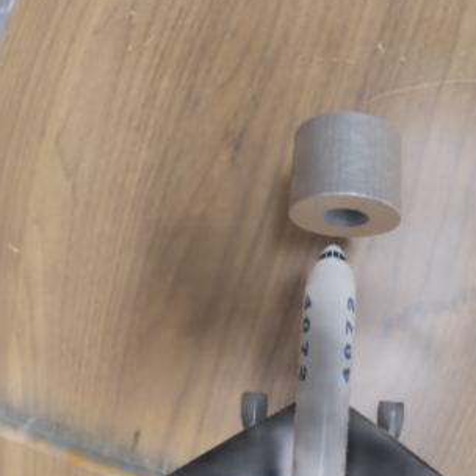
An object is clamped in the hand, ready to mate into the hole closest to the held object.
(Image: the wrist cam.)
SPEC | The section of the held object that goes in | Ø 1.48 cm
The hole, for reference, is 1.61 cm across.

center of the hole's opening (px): [344, 218]
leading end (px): [333, 244]
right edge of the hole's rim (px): [369, 219]
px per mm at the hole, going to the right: 3.0
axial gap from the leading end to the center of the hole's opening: 10.0 mm
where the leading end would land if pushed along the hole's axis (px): [335, 216]
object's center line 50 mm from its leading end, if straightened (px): [324, 398]
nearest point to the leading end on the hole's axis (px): [343, 246]

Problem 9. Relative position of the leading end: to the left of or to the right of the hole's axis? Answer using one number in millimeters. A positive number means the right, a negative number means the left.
-3.2

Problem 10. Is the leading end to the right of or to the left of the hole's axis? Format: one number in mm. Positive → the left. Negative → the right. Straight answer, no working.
3.2

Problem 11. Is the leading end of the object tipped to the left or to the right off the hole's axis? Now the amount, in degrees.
right, 1 degree

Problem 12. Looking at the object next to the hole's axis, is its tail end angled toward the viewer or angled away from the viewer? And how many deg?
0 degrees
